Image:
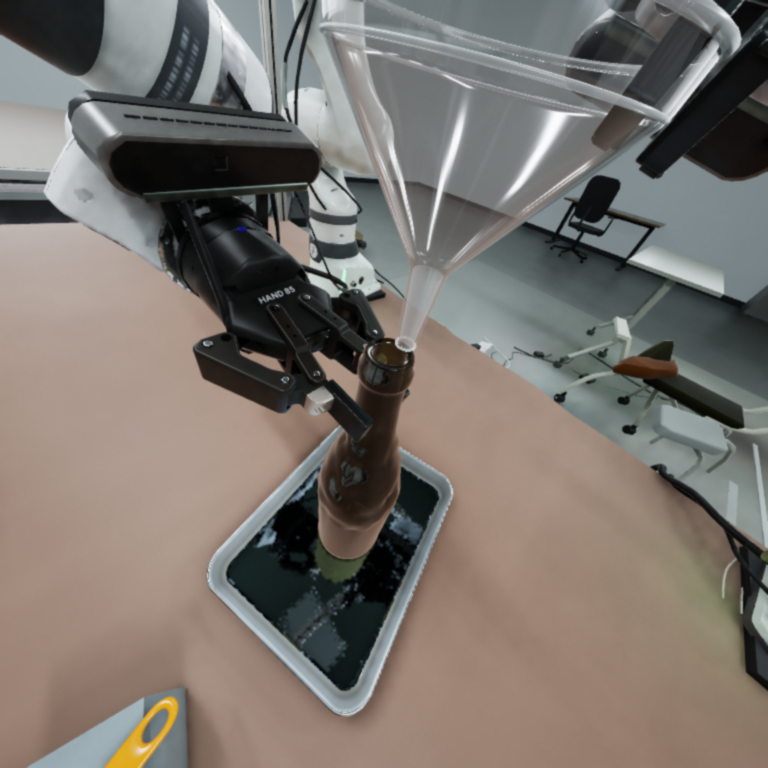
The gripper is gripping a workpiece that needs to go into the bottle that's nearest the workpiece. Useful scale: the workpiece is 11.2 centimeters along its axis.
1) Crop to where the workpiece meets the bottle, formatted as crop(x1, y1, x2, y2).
crop(350, 260, 460, 370)
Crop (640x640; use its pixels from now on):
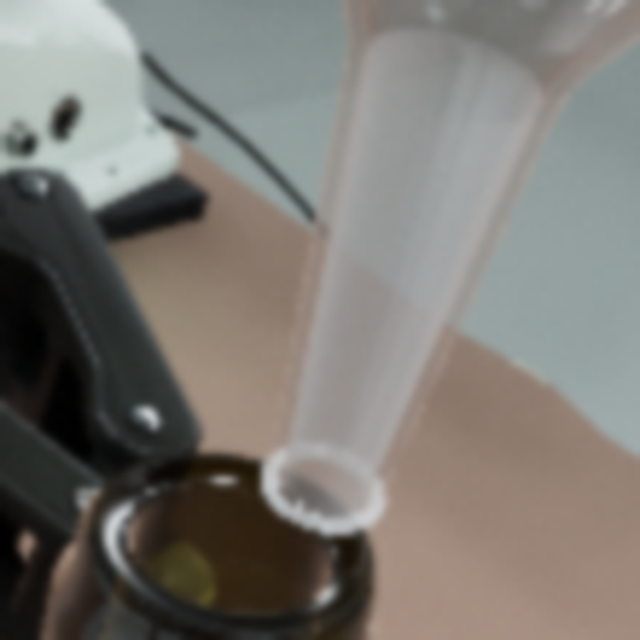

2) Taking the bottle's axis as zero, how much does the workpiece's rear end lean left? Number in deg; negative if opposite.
-1

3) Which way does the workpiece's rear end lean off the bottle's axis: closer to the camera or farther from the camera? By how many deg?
closer, 4°

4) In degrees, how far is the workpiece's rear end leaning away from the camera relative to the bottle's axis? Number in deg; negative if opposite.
-4

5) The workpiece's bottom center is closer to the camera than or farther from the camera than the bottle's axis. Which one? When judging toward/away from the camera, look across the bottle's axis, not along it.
farther

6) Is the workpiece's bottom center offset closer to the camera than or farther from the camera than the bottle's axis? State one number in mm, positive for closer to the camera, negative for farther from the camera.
-7.6

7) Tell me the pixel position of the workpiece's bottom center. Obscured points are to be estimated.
[321, 494]

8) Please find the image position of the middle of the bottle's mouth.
[232, 540]

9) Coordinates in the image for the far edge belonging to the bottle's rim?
[250, 481]

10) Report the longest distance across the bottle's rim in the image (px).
211 px

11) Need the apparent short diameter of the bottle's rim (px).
128 px

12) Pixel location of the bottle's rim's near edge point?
[213, 605]

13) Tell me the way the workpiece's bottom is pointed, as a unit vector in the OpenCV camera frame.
[-0.18, 0.64, 0.74]

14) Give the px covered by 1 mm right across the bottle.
10.5

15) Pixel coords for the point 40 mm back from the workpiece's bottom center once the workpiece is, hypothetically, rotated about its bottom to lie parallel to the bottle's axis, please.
[436, 90]

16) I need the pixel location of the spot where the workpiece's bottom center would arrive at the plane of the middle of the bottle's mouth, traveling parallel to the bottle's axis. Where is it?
[315, 513]

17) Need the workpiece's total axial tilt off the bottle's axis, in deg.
4°
